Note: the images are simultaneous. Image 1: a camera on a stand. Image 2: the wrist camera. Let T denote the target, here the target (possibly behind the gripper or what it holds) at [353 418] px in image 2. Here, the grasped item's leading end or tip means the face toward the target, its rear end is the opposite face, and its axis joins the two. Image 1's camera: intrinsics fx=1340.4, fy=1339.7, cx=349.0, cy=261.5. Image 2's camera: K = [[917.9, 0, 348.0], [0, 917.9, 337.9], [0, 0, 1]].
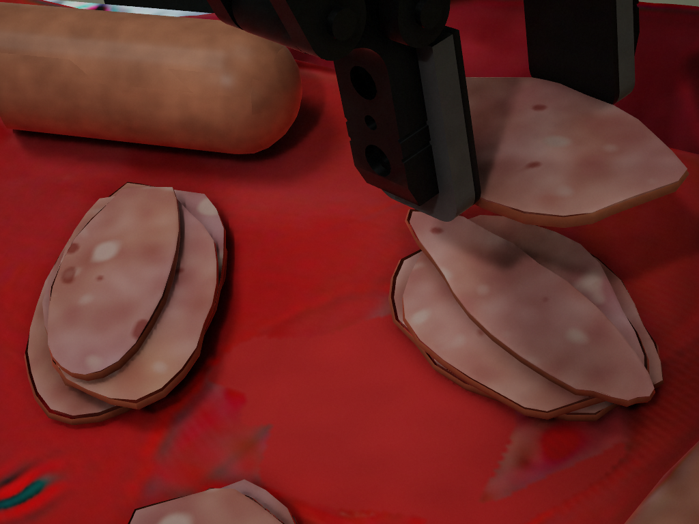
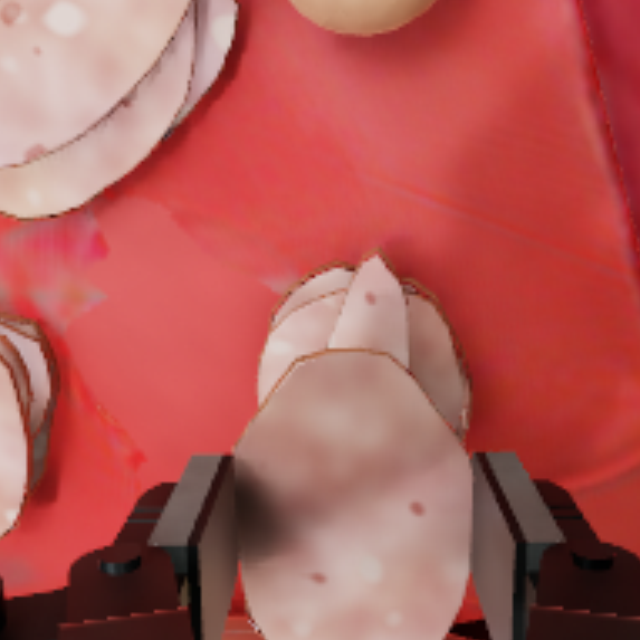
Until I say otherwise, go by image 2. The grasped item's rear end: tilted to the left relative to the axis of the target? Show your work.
Leading end at (352, 526)
10 mm back along its center line: (352, 555)
If it were straight, that would be at (345, 562)
The difference has a component of 5.7 px to the right
At about 6.26 px/mm, that's 5.7 / 6.26 = 0.9 mm
Its rear end leans asin(0.9 / 10) = 5° that way, so its leading end points to the left
Final answer: no

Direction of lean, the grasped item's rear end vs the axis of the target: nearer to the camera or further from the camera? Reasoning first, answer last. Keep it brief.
If it were straight, the grasped item would be seen about 35° from end-on
It's seen about 27° from end-on
Its rear end leans 35 - 27 = 8° nearer to the camera, so its leading end points further from the camera
Final answer: nearer

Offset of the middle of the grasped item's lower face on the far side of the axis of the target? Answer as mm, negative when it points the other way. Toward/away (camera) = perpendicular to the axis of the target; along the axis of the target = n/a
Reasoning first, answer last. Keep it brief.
Image 2: leading end at (352, 526), target at (353, 418)
Image 1: leading end at (521, 150), target at (516, 297)
Let g be the gap along the axis, d the offset away from image 2's camera, and s the offset to the right in image 2
s ≈ 3.9 mm
In image 2 it looks 17.9 mm out along the axis: 0.48 g + 0.88 d - 0.02 s = 17.9
In image 1 it looks 28.5 mm out along the axis: 0.64 g - 0.61 d + 0.46 s = 28.5
Solving: g = 40.3 mm, d = -1.5 mm
Final answer: -1.5
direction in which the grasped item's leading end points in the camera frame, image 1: [0.13, 0.78, 0.61]
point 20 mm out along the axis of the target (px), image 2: (342, 467)
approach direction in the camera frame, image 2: [0.11, -0.39, 0.92]
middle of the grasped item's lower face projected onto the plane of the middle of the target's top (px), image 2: (372, 416)
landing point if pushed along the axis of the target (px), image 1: (526, 284)

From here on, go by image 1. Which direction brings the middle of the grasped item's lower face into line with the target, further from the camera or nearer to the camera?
nearer
